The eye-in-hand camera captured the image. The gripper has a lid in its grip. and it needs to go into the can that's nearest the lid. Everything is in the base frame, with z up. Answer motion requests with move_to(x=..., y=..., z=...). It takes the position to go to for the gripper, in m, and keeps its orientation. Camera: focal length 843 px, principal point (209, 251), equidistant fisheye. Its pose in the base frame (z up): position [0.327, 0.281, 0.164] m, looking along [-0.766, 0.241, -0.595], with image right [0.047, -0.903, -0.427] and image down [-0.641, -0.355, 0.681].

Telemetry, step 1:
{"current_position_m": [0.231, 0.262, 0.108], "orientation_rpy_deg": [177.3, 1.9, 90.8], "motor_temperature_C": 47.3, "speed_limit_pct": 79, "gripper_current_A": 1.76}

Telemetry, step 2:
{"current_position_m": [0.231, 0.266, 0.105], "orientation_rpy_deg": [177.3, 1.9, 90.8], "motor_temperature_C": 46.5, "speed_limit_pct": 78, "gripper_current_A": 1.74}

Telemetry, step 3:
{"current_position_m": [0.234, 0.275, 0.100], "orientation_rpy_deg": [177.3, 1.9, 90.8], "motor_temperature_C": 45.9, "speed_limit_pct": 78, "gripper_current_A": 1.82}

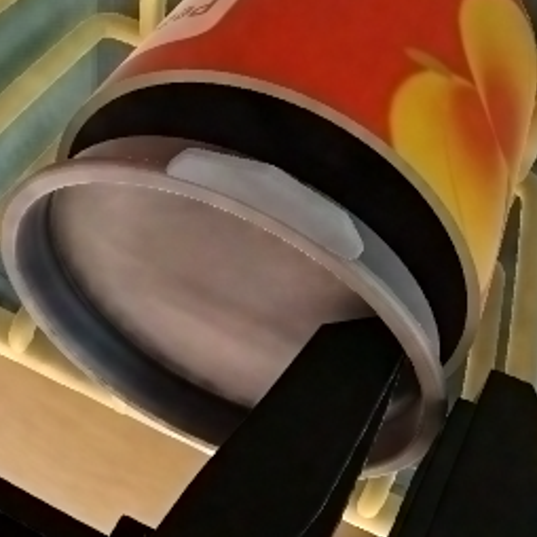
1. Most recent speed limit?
78%
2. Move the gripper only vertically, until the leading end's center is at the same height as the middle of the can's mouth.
move_to(x=0.234, y=0.275, z=0.096)
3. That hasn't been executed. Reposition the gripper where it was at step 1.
move_to(x=0.231, y=0.262, z=0.108)
